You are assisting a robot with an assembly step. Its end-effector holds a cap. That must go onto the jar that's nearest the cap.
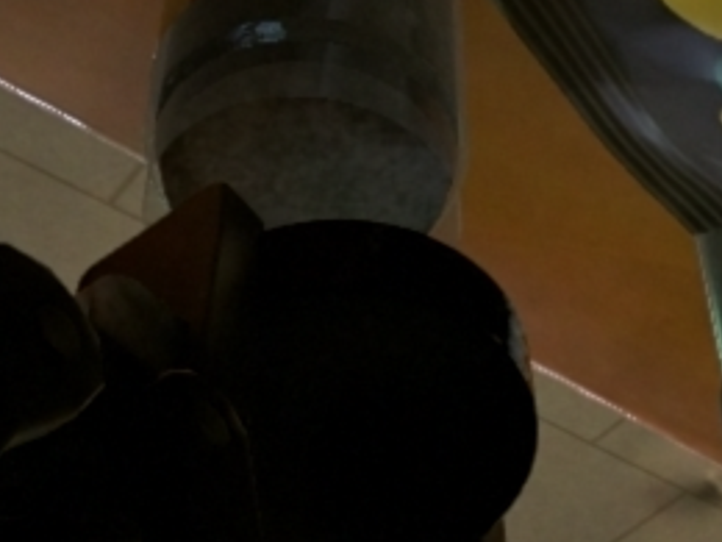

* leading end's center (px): (341, 374)
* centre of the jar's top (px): (305, 179)
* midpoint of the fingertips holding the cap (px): (299, 373)
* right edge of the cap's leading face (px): (528, 380)
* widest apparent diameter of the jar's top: 287 px
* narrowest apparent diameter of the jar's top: 219 px
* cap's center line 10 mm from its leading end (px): (340, 431)
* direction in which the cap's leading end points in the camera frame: [-0.05, -0.62, 0.78]
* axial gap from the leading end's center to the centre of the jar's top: 27 mm
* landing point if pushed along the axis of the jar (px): (345, 217)

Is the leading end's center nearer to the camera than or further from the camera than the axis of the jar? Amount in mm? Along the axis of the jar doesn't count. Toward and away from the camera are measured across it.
6 mm further

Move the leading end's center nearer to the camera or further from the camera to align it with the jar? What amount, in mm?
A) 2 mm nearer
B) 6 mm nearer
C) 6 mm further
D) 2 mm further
B

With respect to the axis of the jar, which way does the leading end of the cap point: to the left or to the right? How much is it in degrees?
1° left

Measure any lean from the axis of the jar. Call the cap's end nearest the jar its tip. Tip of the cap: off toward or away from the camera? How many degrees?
Away, 8°

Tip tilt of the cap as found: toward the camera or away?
As found, the tip is tilted 8° away from the camera.
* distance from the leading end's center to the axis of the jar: 8 mm
